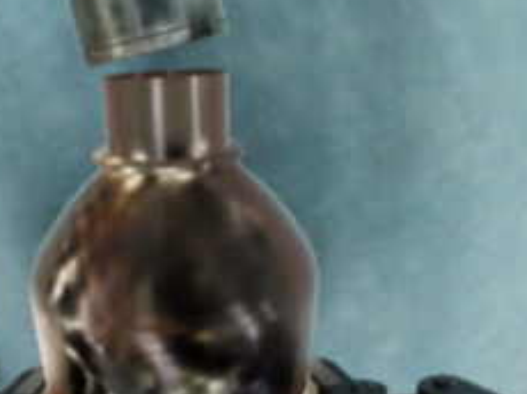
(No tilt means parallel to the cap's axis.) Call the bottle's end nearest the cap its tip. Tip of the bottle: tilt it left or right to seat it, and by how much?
Left by 11°
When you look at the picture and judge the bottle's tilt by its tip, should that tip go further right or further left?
The tip should go further left.
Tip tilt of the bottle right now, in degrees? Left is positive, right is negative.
-11°
